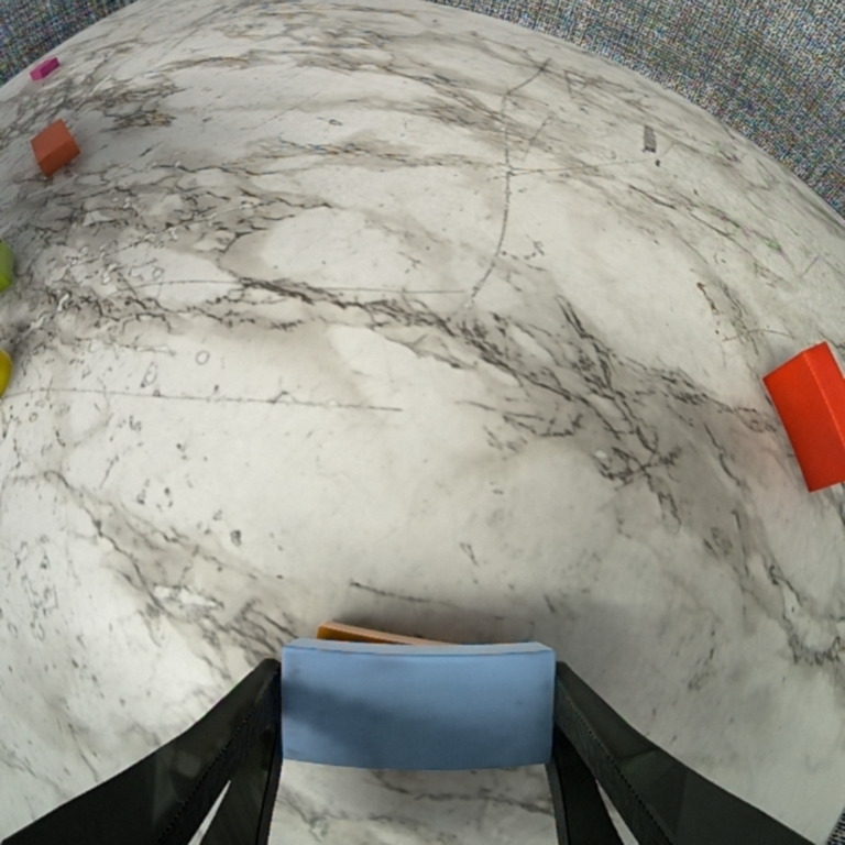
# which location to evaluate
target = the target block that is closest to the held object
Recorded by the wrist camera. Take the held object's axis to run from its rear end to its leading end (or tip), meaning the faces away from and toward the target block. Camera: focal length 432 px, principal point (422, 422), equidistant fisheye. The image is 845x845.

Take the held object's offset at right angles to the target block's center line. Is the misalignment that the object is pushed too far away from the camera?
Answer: No
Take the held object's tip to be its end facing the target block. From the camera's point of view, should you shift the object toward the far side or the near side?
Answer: The far side
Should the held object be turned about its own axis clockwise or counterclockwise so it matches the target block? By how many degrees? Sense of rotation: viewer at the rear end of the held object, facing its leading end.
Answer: Clockwise, 9°
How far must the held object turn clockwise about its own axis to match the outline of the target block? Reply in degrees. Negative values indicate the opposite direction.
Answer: 9
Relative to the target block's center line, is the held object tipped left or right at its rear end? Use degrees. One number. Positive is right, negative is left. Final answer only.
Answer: -4
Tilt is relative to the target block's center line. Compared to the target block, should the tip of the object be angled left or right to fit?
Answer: Left.
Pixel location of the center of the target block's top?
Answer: (416, 695)
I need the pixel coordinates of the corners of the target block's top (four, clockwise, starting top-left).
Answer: (317, 624), (530, 657), (511, 751), (300, 722)
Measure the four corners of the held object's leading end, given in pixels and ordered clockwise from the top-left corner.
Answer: (298, 637), (538, 641), (535, 743), (298, 739)
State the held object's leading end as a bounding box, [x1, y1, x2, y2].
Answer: [298, 637, 538, 743]
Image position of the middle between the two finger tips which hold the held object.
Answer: (418, 683)
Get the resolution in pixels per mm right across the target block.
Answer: 3.8
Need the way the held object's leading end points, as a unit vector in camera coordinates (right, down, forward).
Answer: [-0.01, 0.35, 0.94]
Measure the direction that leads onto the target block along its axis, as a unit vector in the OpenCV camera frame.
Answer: [-0.08, 0.34, 0.94]
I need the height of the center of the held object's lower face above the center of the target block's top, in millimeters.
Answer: 7.8 mm
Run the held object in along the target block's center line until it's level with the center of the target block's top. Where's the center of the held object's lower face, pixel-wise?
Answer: (415, 690)
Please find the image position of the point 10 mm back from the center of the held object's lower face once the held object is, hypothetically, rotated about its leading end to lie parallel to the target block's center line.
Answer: (420, 710)
